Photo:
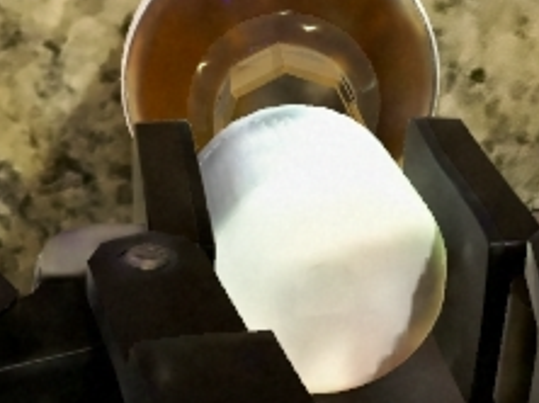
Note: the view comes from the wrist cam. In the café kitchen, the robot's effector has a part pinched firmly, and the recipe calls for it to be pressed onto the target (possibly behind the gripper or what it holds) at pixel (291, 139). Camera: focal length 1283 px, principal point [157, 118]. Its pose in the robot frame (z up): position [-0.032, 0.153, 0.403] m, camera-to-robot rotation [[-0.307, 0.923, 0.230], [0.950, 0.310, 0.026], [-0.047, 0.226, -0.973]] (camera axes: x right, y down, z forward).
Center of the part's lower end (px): [290, 210]
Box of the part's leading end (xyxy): [179, 104, 400, 311]
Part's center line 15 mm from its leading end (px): [309, 260]
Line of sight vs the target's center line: 14°
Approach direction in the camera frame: [0.05, -0.23, 0.97]
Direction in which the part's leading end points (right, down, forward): [-0.06, -0.34, 0.94]
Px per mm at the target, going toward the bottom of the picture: 5.9
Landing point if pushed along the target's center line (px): [278, 142]
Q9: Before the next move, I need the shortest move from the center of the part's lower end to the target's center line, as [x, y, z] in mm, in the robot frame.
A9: [-1.1, 1.8, 0.0]
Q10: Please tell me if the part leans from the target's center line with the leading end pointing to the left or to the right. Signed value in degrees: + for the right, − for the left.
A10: -6
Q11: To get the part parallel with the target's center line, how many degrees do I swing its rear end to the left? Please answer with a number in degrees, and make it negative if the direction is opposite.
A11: 6
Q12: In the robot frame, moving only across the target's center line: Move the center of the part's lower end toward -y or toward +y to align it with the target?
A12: +y
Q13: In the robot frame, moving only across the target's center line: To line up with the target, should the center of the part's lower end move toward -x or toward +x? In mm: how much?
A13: 1.1 mm -x
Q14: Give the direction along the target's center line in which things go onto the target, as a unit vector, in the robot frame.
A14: [0.00, 0.00, -1.00]
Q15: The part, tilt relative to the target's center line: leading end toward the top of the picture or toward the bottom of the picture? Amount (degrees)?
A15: 7° up
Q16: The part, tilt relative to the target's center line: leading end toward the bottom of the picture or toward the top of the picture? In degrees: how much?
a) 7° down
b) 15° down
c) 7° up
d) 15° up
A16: c
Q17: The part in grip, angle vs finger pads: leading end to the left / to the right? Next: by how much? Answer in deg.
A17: 0°
